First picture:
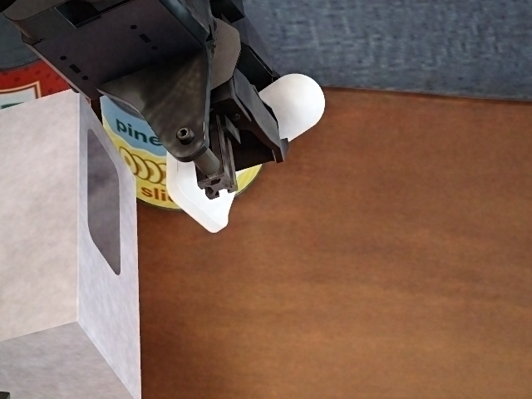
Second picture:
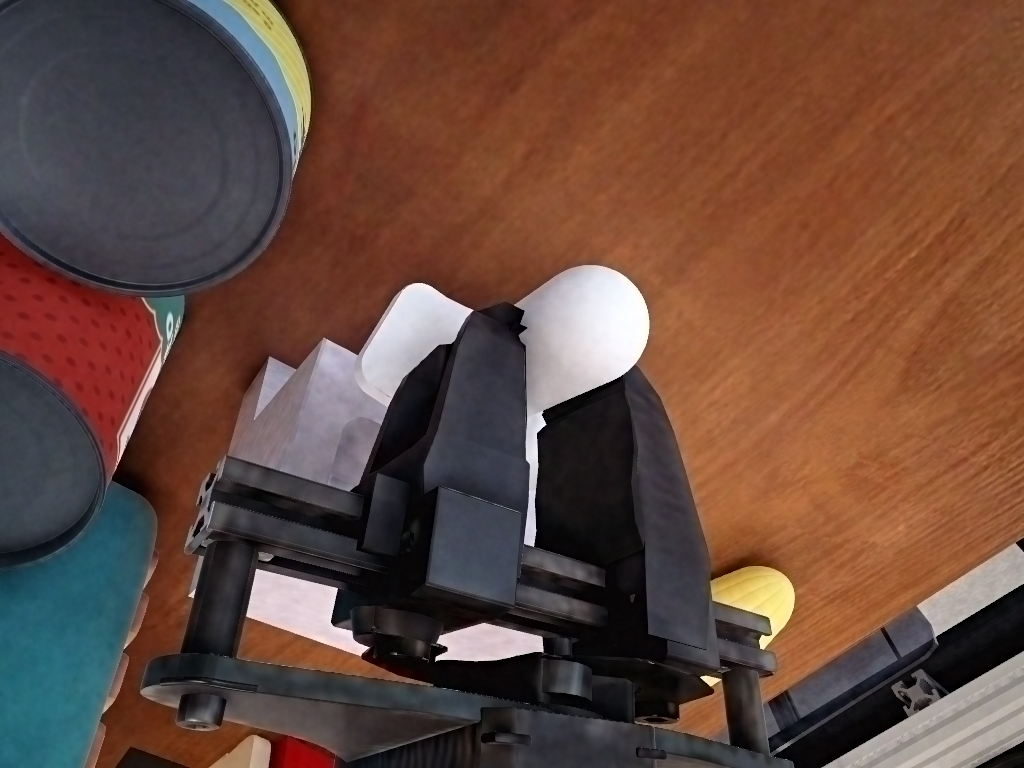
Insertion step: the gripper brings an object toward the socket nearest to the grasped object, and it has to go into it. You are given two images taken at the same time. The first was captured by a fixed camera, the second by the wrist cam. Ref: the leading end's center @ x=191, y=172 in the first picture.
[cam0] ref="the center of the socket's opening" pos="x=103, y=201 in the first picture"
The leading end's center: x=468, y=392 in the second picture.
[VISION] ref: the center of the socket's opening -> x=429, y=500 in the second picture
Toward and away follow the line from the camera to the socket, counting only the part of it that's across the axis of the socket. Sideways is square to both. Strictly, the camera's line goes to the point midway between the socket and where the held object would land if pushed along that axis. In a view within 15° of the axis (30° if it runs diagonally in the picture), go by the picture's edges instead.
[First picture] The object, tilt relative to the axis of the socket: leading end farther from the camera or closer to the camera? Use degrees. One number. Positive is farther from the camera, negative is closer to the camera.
13
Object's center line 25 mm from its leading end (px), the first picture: x=246, y=134
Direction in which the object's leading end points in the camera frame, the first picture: [-0.76, 0.51, 0.41]
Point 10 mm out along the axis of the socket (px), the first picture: x=131, y=193
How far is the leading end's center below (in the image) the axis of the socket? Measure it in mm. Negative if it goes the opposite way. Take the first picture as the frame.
-1.5
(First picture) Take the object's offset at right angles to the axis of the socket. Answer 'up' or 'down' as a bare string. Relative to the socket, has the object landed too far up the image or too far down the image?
up
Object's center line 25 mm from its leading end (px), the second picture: x=525, y=362
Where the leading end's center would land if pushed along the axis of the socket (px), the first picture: x=113, y=193
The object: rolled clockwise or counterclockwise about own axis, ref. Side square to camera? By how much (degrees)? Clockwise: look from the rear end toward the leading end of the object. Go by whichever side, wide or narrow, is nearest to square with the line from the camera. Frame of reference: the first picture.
32° counterclockwise
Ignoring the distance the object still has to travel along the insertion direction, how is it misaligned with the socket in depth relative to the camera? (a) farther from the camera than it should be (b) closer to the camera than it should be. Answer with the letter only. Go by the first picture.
a
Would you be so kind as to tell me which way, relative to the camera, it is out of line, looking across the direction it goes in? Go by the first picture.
Away from the camera
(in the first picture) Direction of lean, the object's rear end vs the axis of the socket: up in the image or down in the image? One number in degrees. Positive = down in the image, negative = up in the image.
-17
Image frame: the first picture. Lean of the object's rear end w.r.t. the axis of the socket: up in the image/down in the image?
Up
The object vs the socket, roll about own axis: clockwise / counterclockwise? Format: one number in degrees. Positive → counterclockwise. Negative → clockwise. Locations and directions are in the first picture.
-9
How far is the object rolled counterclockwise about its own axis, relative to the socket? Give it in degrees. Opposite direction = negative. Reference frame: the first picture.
-9
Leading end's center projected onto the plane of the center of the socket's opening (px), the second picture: x=398, y=452
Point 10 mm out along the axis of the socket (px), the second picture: x=453, y=482
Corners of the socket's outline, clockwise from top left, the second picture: x=348, y=408, x=518, y=491, x=510, y=592, x=319, y=512
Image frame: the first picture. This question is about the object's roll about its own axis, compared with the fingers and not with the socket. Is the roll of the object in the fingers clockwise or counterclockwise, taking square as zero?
Clockwise
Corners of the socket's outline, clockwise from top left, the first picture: x=87, y=121, x=118, y=171, x=120, y=282, x=87, y=233
